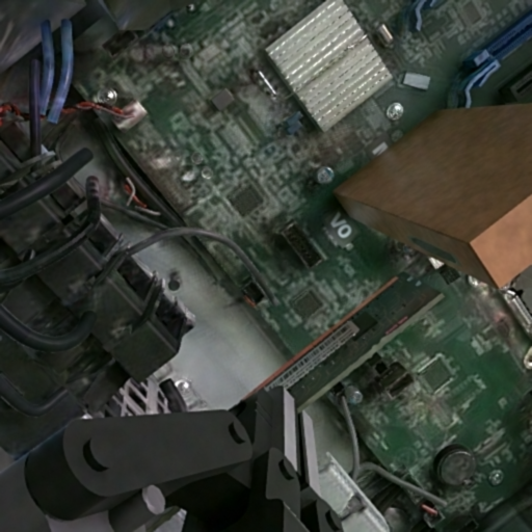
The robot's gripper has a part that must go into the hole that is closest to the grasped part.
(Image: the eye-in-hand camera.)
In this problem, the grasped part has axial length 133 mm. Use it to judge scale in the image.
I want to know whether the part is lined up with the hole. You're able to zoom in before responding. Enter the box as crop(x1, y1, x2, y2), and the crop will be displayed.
crop(252, 180, 532, 460)
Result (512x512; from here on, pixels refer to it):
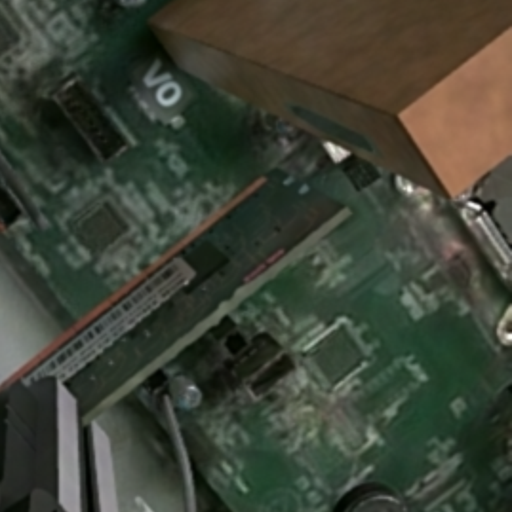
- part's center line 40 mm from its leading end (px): (129, 332)
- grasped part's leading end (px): (310, 187)
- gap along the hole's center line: 8.7 mm

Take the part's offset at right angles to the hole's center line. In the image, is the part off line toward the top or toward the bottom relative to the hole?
Toward the bottom

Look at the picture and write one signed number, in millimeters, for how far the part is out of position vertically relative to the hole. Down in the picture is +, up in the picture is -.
+6.4 mm

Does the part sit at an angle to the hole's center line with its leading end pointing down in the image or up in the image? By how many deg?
up, 1°
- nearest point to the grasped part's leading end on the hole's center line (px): (287, 157)
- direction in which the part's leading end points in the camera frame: [0.78, -0.63, -0.01]
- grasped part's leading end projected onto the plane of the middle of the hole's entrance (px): (350, 156)
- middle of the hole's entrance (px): (328, 126)
